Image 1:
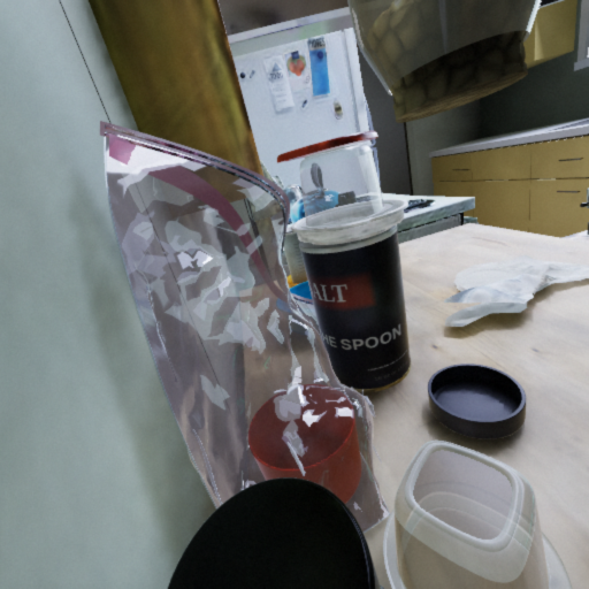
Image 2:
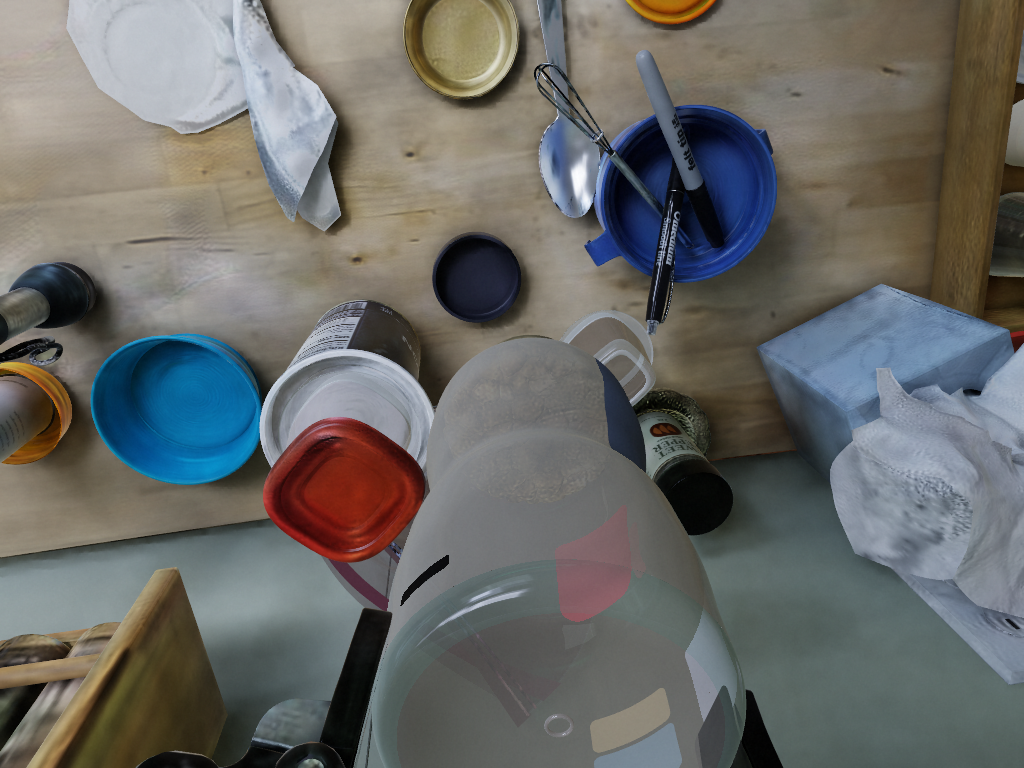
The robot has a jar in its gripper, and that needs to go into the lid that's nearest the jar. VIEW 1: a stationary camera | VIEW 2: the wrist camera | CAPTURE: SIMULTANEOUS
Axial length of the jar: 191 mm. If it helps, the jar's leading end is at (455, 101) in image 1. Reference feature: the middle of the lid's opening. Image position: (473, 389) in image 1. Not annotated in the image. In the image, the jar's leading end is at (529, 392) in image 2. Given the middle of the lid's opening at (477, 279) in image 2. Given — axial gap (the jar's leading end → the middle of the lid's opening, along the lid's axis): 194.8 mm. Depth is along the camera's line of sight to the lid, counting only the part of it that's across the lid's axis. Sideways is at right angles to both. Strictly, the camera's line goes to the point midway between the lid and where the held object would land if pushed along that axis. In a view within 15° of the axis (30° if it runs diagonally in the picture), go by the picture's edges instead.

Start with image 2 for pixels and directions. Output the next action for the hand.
Swing the jar's back end 5 degrees right, pivoting on its leading end. Shift the jar 14.9 mm left and 11.4 mm up in the image. Then guide it straight in.
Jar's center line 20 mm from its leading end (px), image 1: (450, 55)
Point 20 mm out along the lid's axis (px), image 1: (472, 368)
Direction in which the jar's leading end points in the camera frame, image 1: [0.27, 0.92, 0.28]
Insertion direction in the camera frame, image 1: [0.24, 0.90, 0.36]
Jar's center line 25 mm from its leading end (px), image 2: (531, 415)
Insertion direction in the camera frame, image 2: [-0.09, -0.36, 0.93]
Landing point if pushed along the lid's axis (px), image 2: (497, 294)
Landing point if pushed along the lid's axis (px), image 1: (470, 406)
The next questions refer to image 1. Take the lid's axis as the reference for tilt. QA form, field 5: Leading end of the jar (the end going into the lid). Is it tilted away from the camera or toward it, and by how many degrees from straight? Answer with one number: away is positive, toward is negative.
-4°
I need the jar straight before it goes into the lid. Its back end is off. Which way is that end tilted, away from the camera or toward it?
Away from the camera.
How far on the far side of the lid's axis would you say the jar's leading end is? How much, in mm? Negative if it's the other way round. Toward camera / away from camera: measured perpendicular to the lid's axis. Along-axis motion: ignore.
-18.6
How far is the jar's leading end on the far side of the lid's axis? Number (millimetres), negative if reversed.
-18.6
